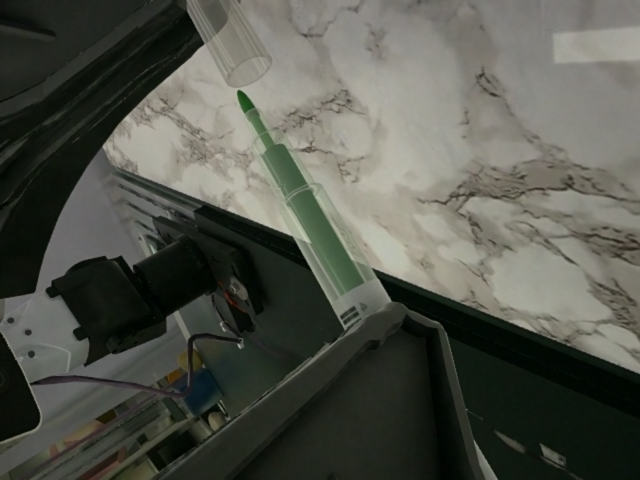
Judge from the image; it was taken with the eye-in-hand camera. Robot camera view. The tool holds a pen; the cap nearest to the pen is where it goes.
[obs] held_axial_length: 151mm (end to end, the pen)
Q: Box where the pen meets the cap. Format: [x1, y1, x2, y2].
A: [140, 10, 310, 180]
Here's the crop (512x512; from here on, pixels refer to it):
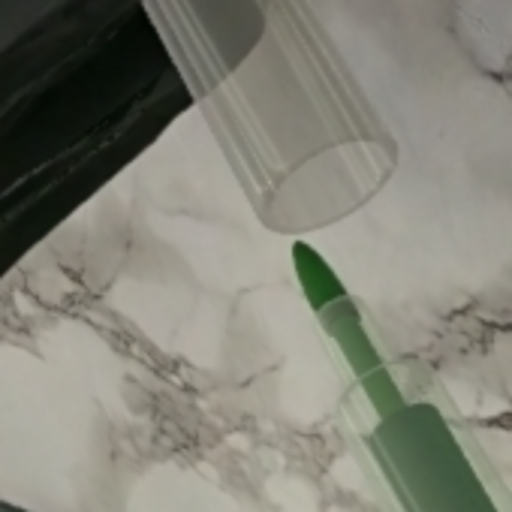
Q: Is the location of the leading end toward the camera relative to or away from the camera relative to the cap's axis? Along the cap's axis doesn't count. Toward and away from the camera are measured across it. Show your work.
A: Leading end at [295, 241], cap at [330, 184]
Gap along the axis ≈ 0.6 mm
Pushed straight in, it lands at [291, 233]
Its miss has a component of 22.5 px away from the camera
Scale that way ≈ 7.02 px/mm
Offset = 22.5 / 7.02 = 3.2 mm
=> Away
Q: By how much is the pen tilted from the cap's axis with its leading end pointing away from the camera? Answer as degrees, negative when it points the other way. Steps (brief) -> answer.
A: If it were straight, the pen would be seen about 64° from end-on
It's seen about 57° from end-on
Its back end leans 64 - 57 = 7° toward the camera, so its leading end points away from the camera
=> +7
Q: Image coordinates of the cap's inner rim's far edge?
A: [344, 211]
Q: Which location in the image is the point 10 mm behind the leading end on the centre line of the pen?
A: [361, 355]
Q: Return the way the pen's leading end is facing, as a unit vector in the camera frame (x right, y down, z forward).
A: [-0.48, -0.84, 0.26]
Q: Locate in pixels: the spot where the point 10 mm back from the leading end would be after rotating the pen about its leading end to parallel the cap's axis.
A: [365, 362]
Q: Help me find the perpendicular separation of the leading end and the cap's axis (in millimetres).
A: 5.1 mm
